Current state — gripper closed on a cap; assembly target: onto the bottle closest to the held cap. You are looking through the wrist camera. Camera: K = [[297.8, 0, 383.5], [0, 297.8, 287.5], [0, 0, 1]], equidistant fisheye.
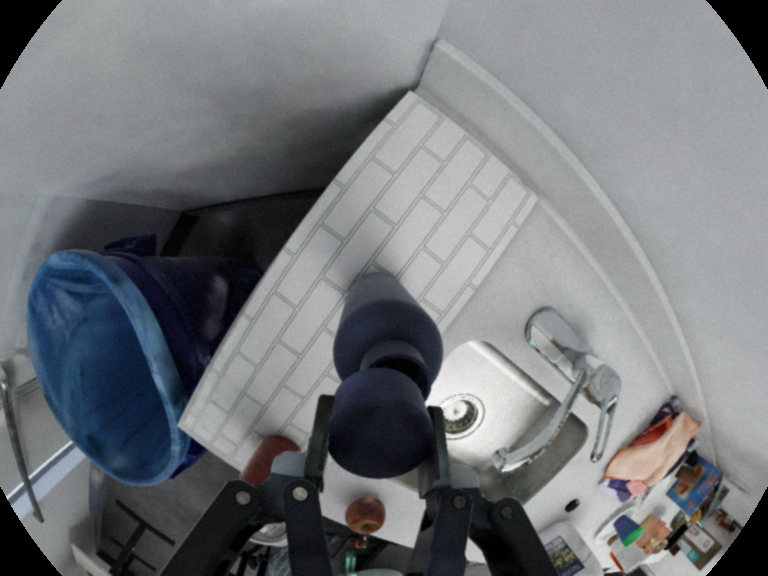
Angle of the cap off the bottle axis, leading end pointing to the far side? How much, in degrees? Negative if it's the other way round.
-1

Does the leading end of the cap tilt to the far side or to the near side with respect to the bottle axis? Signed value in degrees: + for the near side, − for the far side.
1

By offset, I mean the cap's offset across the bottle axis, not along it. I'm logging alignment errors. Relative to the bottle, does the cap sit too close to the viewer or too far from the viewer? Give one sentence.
It sits too far from the viewer.

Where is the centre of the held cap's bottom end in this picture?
x=378, y=407

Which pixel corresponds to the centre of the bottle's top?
x=396, y=387

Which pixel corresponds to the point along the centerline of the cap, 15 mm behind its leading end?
x=379, y=425

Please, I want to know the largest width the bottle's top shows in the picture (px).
72

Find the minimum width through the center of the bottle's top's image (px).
62

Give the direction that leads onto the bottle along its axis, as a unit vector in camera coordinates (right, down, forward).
[-0.07, -0.15, 0.99]

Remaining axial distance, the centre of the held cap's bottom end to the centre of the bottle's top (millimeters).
13 mm

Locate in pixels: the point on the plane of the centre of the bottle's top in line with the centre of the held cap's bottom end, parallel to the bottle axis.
x=376, y=393
